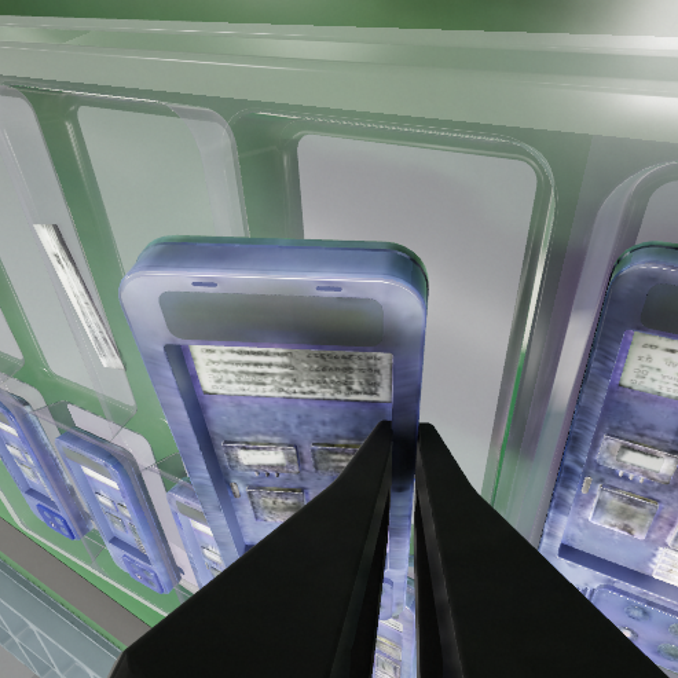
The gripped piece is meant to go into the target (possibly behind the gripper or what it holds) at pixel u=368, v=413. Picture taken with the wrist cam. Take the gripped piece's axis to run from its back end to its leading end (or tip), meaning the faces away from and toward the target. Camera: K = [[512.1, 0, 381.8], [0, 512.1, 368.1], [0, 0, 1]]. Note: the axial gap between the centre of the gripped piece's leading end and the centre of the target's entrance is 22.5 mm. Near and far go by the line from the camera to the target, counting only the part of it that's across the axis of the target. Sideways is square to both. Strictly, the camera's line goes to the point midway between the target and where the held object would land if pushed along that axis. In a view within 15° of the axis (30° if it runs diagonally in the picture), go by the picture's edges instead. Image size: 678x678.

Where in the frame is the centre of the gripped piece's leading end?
[324, 458]
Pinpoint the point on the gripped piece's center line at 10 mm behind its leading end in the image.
[318, 490]
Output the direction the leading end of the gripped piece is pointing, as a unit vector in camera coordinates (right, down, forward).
[0.06, -0.66, 0.75]
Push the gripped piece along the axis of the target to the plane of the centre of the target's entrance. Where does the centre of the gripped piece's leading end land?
[365, 410]
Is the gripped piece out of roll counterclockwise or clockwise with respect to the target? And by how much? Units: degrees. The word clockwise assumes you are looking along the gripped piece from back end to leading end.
1° clockwise
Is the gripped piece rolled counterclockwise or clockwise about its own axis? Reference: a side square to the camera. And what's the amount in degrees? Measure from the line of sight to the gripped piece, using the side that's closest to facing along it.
11° counterclockwise
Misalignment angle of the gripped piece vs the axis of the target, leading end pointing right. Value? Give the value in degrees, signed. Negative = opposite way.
-23
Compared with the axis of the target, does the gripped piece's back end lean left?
No
